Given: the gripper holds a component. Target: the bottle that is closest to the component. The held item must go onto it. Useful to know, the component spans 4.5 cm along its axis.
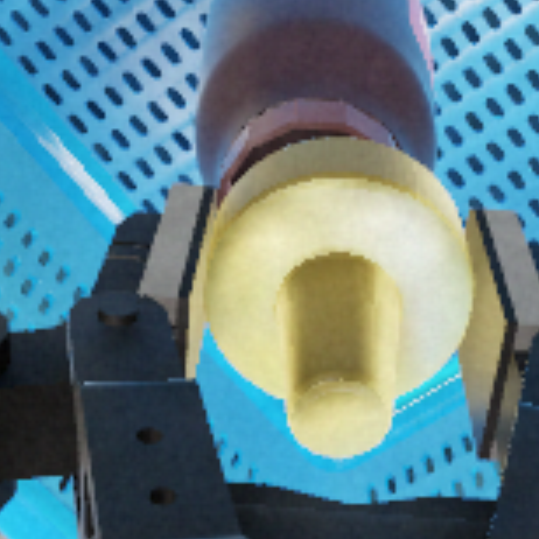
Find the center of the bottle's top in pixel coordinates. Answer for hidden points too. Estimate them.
(313, 212)

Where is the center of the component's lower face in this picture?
(337, 254)

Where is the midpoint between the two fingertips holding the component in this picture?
(338, 268)

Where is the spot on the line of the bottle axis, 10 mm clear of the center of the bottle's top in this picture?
(313, 238)

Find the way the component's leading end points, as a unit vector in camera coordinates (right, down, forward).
[0.05, -0.36, 0.93]

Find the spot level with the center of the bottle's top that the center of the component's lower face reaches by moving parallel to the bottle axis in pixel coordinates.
(337, 203)

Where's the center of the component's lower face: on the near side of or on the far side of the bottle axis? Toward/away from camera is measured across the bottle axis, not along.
Near side

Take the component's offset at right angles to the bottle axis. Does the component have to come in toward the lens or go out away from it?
out

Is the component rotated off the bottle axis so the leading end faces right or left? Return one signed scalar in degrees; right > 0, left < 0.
-0.1

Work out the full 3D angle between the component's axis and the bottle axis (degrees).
0.3°
